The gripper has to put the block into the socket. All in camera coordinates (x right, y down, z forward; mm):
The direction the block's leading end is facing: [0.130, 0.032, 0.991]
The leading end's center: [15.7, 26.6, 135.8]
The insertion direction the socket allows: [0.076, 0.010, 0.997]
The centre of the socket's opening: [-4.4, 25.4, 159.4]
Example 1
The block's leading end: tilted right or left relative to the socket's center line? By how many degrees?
3° right
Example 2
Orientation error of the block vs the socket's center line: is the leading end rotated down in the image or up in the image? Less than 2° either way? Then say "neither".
neither
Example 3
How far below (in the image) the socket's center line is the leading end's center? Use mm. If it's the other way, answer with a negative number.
1.5
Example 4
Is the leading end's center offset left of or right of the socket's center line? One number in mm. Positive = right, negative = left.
21.9
